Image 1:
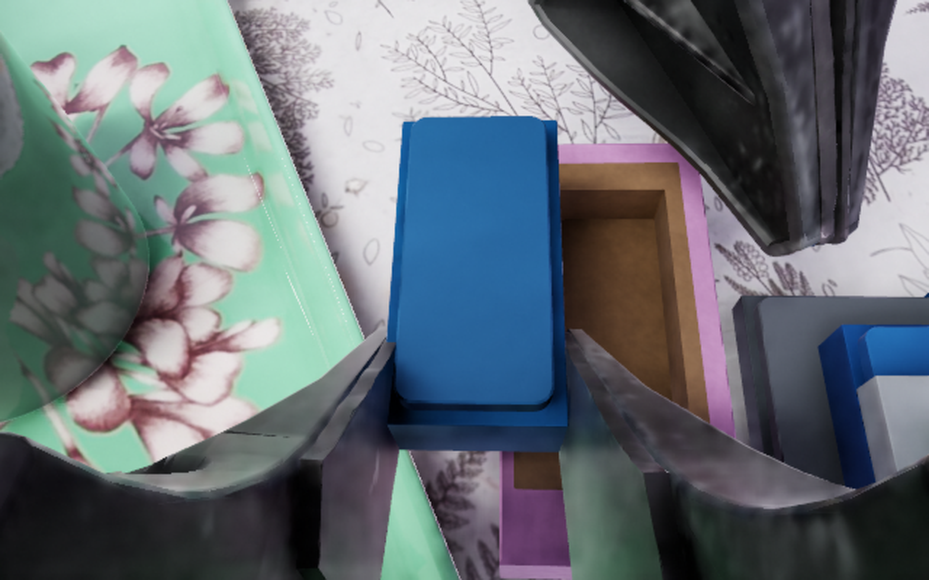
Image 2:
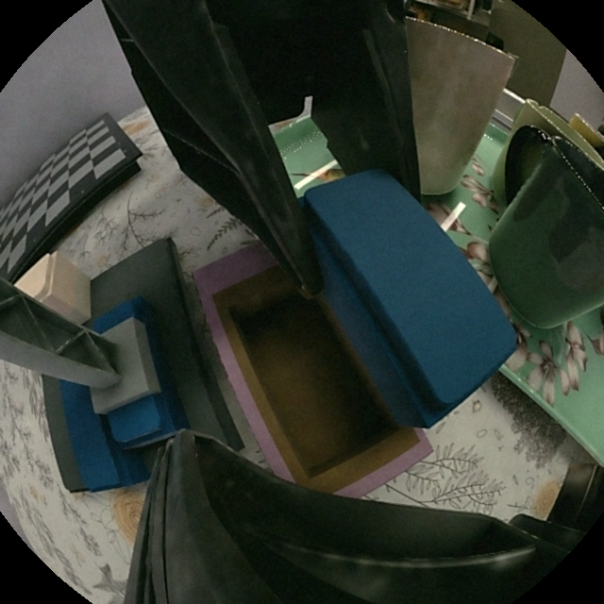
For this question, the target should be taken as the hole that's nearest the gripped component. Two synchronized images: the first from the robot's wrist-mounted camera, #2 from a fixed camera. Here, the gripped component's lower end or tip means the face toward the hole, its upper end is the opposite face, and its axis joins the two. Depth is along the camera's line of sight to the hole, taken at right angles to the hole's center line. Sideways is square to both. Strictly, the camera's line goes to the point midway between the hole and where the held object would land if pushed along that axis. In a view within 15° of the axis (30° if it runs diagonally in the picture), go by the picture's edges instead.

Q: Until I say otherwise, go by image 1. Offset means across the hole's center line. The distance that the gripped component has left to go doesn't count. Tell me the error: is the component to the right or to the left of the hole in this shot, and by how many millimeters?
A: To the left, 27.4 millimeters
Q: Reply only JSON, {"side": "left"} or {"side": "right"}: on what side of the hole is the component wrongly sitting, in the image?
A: {"side": "left"}
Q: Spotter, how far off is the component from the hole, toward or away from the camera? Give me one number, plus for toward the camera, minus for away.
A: +8.5 mm
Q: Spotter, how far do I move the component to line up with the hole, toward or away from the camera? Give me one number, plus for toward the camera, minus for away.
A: -8.5 mm
